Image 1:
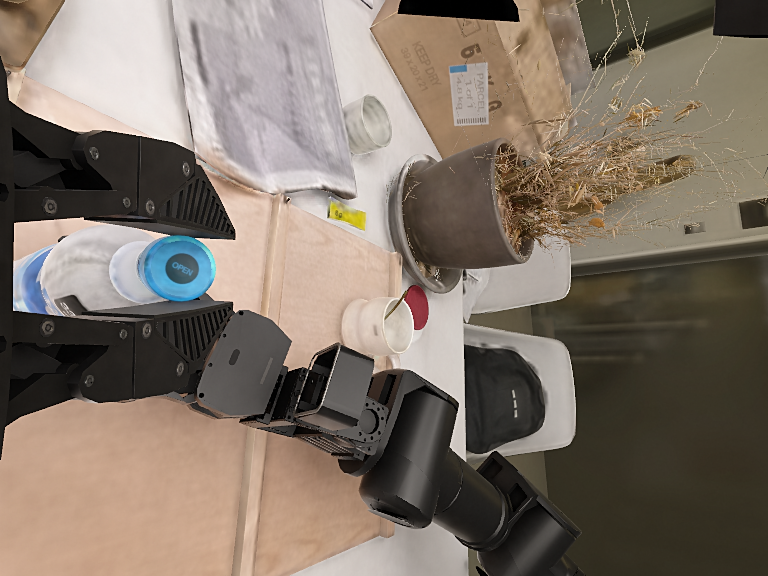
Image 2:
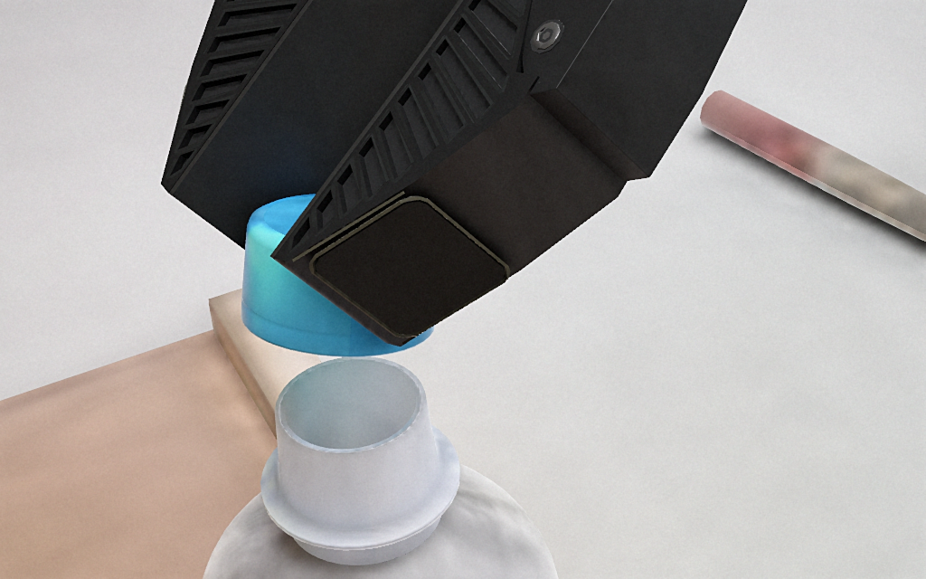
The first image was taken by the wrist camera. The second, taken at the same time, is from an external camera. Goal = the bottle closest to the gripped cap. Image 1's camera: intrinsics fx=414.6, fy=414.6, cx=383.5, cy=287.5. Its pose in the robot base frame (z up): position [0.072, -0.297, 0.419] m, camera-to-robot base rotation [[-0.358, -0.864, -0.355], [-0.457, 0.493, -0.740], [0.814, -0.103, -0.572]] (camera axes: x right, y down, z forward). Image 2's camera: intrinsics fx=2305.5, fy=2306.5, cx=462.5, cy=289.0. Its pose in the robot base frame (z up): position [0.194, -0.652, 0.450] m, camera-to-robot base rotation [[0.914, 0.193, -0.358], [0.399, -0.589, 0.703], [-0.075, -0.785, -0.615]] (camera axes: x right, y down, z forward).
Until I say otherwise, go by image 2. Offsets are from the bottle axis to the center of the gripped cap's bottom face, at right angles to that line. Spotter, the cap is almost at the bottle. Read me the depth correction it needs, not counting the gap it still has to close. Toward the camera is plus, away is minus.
+2 mm
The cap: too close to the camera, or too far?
Too far
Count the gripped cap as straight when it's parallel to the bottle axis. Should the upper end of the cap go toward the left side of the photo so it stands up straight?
Yes
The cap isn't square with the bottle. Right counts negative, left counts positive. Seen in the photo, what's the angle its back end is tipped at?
-11°
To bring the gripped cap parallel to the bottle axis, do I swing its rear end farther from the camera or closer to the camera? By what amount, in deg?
Closer, 17°
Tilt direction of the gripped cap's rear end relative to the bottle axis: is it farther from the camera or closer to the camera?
Farther
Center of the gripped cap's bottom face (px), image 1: (174, 267)
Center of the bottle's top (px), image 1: (159, 268)
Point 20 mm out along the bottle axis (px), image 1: (180, 263)
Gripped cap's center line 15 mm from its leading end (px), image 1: (181, 268)
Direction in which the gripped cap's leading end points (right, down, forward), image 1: [-0.60, -0.06, 0.79]
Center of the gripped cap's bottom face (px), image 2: (338, 321)
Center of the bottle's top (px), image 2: (350, 404)
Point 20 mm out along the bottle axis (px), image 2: (336, 308)
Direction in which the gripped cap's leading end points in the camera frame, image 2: [-0.07, 0.94, 0.34]
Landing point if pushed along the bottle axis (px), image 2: (348, 397)
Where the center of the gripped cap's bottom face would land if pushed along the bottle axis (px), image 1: (158, 271)
